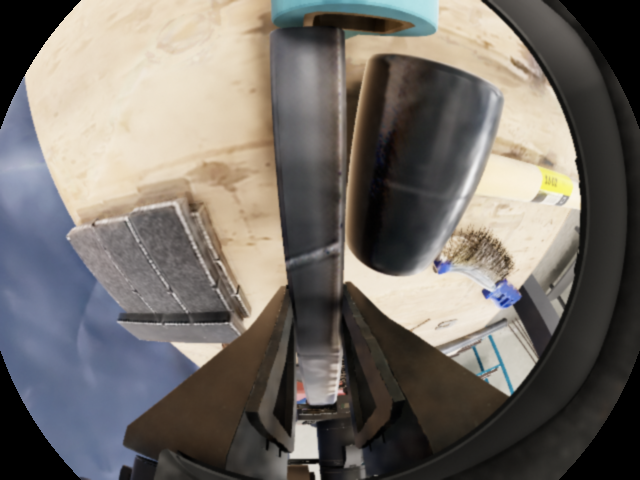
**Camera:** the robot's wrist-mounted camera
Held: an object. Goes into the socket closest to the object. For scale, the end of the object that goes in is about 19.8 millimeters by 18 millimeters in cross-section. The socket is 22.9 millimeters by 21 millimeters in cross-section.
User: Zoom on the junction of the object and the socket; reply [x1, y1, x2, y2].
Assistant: [140, 0, 470, 330]
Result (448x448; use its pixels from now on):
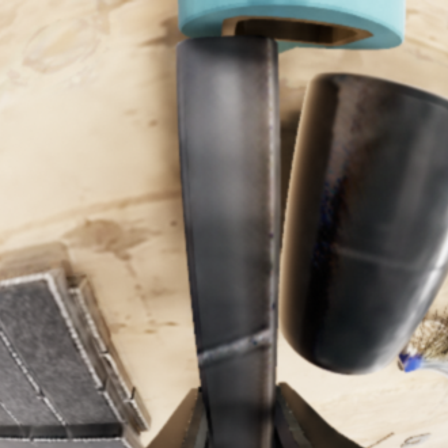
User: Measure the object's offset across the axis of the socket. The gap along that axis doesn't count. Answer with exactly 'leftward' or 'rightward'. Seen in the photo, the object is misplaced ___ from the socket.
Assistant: leftward
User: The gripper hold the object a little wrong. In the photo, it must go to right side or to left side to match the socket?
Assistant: Right side
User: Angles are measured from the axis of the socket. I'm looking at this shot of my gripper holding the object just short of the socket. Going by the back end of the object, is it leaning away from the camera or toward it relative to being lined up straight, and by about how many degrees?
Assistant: Toward the camera, 11°
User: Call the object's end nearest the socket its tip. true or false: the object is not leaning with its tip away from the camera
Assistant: false
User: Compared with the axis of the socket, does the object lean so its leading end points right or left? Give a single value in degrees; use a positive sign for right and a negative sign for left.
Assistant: -2
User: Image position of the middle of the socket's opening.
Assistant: (291, 32)
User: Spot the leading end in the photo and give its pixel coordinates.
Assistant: (226, 48)
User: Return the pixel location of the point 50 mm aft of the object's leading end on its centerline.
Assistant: (234, 264)
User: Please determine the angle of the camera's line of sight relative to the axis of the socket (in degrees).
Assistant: 78 degrees
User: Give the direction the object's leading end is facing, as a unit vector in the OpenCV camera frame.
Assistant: [-0.02, -0.86, -0.50]
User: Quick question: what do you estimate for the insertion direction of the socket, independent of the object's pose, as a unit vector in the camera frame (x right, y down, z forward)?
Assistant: [0.00, -0.75, -0.66]
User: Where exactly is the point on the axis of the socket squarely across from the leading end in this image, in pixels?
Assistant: (291, 47)
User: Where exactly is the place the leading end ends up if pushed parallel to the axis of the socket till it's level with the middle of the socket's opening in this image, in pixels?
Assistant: (226, 32)
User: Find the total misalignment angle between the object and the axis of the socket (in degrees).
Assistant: 11 degrees
